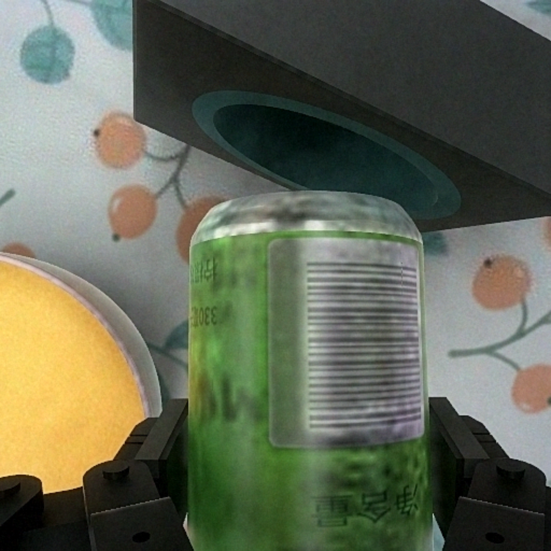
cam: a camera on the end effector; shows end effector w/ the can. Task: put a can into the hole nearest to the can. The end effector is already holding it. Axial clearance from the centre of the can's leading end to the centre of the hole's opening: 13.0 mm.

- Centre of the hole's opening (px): (322, 164)
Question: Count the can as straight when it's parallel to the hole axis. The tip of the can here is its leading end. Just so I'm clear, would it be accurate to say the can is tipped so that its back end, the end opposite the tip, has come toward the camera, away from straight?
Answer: Yes
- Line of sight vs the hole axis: 73.8 degrees
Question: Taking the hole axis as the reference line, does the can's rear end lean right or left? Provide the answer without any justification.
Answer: Right
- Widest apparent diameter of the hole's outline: 238 px
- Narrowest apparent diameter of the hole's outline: 69 px
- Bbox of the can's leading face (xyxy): [205, 189, 406, 232]
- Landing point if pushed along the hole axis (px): (322, 167)
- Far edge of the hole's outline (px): (312, 190)
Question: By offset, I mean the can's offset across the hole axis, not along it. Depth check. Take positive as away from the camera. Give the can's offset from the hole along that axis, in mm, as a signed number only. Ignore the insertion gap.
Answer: +2.5
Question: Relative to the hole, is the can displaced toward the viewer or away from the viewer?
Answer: Away from the viewer
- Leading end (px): (304, 214)
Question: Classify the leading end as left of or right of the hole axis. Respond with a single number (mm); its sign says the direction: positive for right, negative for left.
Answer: 0.3
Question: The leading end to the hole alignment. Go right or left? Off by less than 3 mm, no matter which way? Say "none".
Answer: none
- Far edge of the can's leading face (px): (298, 232)
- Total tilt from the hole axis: 21.4 degrees
